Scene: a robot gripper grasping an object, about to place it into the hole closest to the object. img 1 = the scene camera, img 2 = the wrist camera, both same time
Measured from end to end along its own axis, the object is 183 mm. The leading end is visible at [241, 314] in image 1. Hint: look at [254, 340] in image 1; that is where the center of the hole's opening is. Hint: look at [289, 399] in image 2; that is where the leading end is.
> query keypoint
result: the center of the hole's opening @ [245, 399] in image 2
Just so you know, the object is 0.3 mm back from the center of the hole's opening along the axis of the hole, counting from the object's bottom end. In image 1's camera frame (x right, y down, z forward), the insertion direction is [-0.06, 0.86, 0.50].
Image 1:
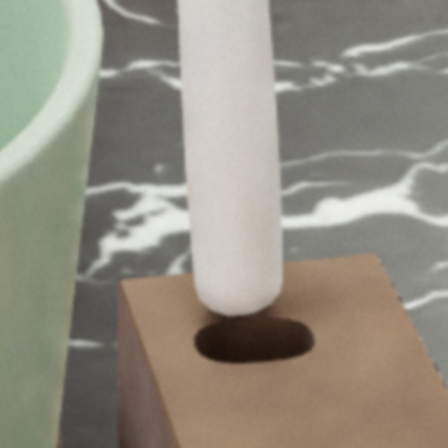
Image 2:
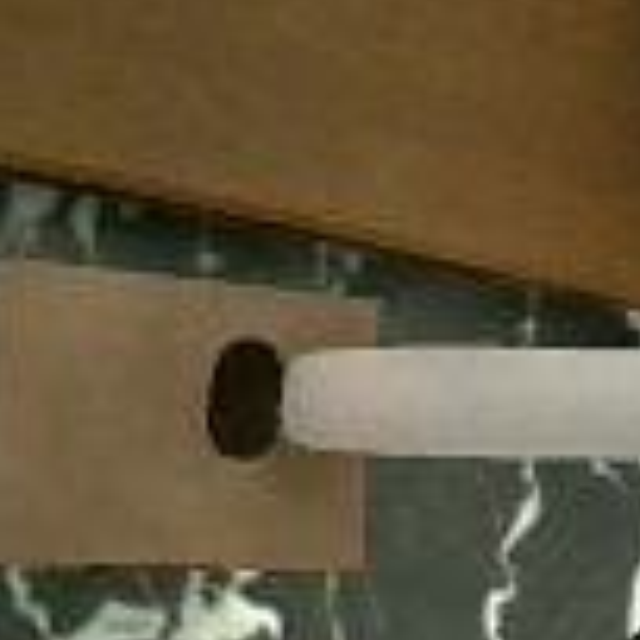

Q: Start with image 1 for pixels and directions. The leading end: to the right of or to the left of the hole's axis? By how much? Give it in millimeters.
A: 2.1 mm left
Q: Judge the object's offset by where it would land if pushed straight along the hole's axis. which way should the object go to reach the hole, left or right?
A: right
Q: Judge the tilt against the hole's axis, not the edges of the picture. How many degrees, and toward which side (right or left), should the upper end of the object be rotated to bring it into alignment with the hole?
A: 5° to the right
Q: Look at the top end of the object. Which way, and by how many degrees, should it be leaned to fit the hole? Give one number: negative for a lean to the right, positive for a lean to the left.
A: -5°
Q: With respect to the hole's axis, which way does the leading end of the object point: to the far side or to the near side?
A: near side
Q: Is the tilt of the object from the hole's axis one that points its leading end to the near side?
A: yes
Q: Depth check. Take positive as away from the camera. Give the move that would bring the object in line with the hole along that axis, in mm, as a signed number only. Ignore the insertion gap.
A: -6.4
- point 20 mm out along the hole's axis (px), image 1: [258, 223]
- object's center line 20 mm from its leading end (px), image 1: [233, 187]
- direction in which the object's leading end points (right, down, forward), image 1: [0.03, 0.94, 0.33]
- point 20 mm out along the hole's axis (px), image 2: [291, 402]
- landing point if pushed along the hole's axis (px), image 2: [288, 399]
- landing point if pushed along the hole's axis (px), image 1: [240, 316]
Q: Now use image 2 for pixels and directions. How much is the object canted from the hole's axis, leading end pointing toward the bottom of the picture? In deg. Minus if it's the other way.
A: +2
